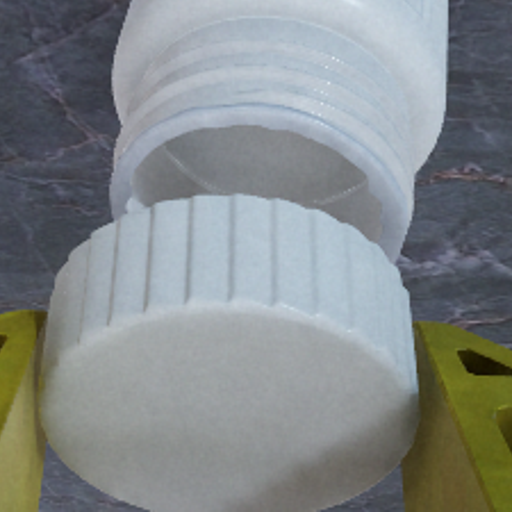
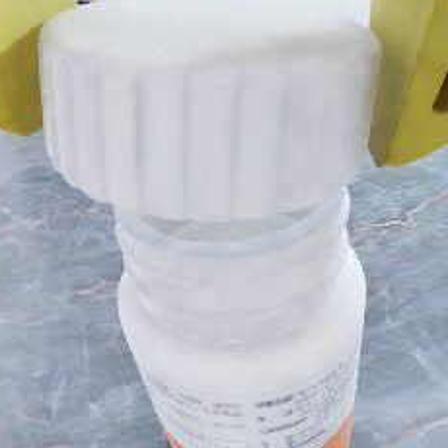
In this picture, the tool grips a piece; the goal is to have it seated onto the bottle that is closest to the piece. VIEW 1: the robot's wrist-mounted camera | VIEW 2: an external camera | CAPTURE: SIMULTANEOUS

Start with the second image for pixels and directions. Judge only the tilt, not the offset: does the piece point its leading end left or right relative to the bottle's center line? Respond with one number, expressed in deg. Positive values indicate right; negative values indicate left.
-7
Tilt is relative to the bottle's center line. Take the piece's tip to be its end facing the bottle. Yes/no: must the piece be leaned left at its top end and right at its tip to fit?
yes
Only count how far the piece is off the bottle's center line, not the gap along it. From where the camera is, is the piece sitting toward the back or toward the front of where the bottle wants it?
front
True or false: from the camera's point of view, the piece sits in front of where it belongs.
True
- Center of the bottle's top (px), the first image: [254, 220]
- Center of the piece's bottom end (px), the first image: [228, 319]
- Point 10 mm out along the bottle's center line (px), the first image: [243, 285]
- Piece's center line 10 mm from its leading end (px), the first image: [227, 390]
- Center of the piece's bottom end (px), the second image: [206, 130]
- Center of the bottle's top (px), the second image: [227, 178]
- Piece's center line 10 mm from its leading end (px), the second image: [209, 56]
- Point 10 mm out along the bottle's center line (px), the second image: [221, 117]
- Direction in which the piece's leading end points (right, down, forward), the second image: [-0.10, 0.90, 0.41]
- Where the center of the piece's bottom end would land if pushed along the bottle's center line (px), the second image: [215, 198]
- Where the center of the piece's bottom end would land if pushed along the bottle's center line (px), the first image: [241, 250]
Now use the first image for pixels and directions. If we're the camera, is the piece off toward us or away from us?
away from us
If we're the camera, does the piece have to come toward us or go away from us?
toward us
